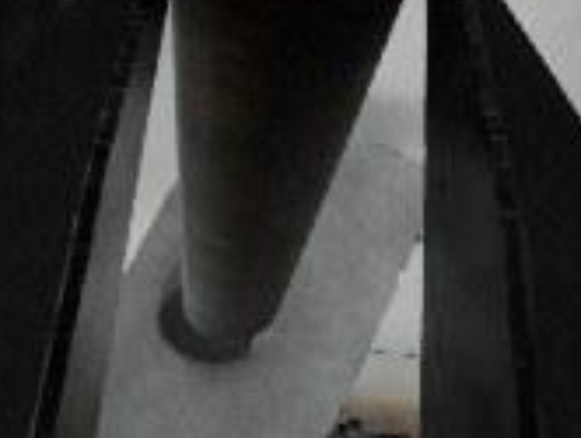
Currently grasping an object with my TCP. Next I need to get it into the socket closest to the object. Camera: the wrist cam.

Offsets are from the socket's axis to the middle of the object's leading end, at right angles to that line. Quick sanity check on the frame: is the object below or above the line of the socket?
Above
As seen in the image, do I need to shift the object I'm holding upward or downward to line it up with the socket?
downward
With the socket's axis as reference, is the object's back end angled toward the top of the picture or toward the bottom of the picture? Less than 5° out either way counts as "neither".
neither
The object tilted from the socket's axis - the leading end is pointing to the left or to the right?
right
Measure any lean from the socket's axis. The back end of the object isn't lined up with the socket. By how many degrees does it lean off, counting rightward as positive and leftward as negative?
-3°
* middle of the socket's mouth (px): (214, 307)
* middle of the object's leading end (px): (231, 295)
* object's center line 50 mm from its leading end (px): (242, 230)
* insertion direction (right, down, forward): [-0.16, 0.47, 0.87]
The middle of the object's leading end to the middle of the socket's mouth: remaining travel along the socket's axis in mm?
Can't tell exactly when looking along the axis: roughly 0 to 18 mm. A side view would help.
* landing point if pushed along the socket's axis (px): (229, 298)
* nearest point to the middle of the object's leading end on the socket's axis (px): (216, 304)
